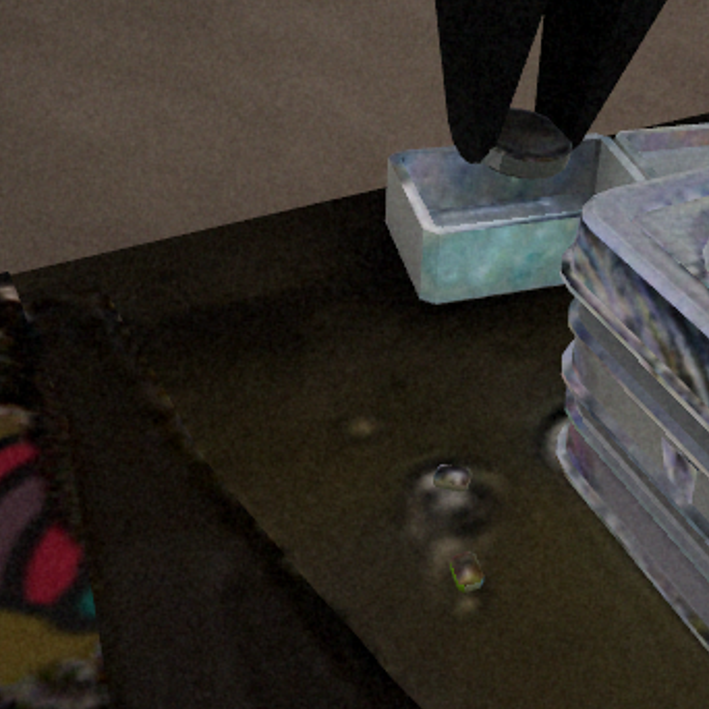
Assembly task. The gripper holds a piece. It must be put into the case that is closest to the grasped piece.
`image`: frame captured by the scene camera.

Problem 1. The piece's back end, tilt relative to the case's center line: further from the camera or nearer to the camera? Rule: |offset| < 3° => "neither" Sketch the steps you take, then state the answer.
If it were straight, the piece would be seen about 62° from end-on
It's seen about 60° from end-on
Its back end leans 62 - 60 = 2° nearer to the camera, so its bottom points further from the camera
Final answer: neither
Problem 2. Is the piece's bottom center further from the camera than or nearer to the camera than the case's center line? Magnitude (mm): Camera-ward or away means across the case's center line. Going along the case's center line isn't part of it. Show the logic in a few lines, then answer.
Bottom at (516, 155), case at (526, 178)
Gap along the axis ≈ 1.9 mm
Pushed straight in, it lands at (515, 169)
Its miss has a component of 7.8 px further from the camera
Scale that way ≈ 4.34 px/mm
Offset = 7.8 / 4.34 = 1.8 mm
Final answer: further, 1.8 mm
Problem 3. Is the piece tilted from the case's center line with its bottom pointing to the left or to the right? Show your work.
Bottom at (516, 155)
10 mm back along its center line: (537, 78)
If it were straight, that would be at (524, 74)
The difference has a component of 13.4 px to the right
At about 9.29 px/mm, that's 13.4 / 9.29 = 1.4 mm
Its back end leans asin(1.4 / 10) = 8° that way, so its bottom points to the left
Final answer: left
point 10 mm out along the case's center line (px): (535, 98)
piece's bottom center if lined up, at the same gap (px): (528, 164)
